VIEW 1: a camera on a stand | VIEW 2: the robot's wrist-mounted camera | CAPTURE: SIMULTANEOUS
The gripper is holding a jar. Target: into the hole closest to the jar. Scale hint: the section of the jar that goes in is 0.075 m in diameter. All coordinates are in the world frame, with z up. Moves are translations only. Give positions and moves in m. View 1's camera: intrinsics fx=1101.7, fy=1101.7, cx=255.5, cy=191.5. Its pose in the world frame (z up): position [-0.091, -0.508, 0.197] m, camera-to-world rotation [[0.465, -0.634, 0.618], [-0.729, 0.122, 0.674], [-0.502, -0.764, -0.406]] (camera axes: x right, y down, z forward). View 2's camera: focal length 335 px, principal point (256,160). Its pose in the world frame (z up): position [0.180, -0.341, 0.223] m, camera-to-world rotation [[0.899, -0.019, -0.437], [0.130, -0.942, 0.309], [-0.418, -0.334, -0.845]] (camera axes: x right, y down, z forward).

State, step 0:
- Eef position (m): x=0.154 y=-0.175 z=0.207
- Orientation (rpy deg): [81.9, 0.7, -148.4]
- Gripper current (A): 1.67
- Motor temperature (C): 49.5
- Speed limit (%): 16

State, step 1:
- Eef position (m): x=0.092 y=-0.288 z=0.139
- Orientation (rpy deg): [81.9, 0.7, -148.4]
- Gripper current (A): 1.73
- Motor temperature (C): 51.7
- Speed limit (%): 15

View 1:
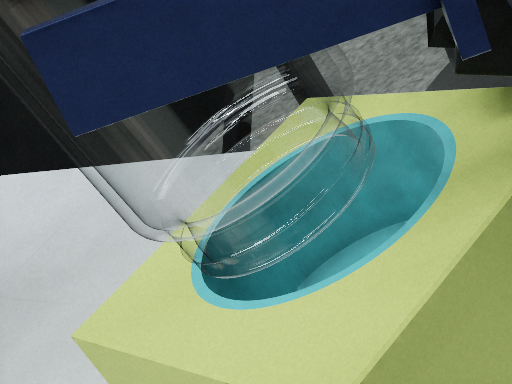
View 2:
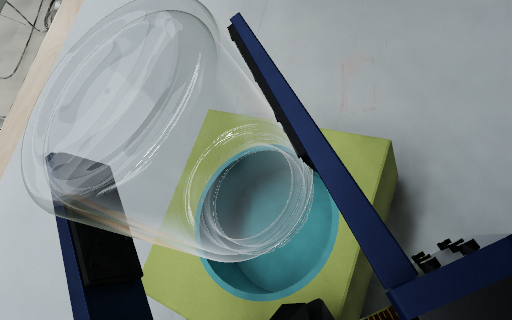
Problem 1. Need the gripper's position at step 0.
x=0.154 y=-0.175 z=0.207

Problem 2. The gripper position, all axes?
x=0.092 y=-0.288 z=0.139

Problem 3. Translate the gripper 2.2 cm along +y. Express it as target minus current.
x=0.000 y=0.022 z=0.000

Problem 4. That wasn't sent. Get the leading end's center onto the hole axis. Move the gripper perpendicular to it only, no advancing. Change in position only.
x=0.001 y=-0.010 z=0.000
